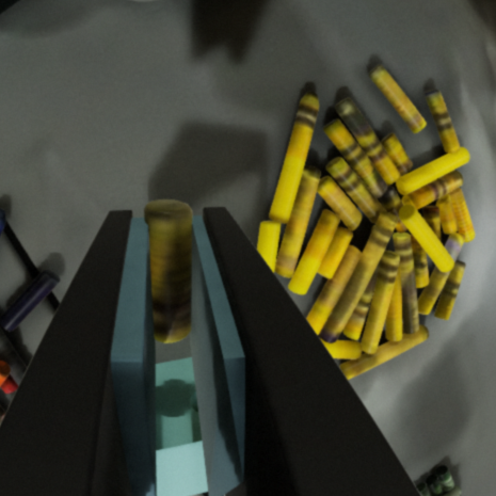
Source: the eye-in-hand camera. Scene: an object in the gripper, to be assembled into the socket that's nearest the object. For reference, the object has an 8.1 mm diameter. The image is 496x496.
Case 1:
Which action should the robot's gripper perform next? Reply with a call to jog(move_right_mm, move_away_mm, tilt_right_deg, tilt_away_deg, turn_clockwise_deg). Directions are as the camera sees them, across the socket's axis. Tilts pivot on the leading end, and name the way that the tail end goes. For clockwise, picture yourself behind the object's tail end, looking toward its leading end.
jog(8.2, 8.0, -2, -1, 0)
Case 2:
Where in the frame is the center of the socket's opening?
(208, 400)
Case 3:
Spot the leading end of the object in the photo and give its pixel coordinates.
(171, 335)
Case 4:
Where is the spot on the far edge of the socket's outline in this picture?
(207, 387)
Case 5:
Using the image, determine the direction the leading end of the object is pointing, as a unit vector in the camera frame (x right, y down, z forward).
[0.01, 0.92, 0.38]
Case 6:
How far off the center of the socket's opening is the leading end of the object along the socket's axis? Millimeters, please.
29.2 mm
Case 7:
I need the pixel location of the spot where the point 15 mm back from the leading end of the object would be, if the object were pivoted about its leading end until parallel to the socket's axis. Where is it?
(167, 269)
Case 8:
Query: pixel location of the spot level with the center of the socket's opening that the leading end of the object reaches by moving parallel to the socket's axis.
(176, 425)
